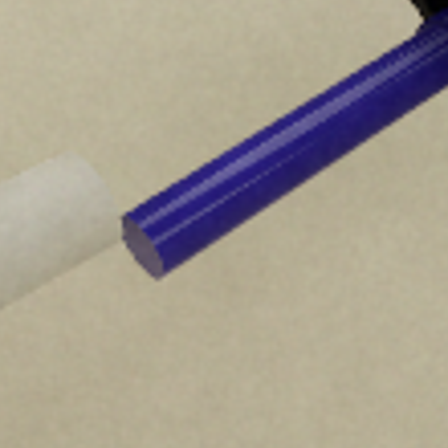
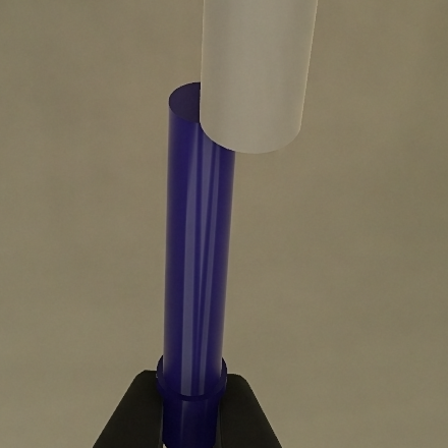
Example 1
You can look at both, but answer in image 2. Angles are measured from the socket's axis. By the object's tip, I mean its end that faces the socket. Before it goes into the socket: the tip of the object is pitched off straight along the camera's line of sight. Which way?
Away from the lens

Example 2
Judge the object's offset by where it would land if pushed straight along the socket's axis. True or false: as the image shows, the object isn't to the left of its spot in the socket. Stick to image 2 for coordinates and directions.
False

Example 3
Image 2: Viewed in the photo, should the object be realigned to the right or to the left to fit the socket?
Right

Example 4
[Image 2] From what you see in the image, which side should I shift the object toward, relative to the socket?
The right

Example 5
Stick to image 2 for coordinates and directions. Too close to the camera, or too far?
Too far.

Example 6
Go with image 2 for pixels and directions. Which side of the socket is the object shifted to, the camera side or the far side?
The far side, 4 mm.

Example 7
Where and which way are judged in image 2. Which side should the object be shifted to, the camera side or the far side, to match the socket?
The camera side, 4 mm.
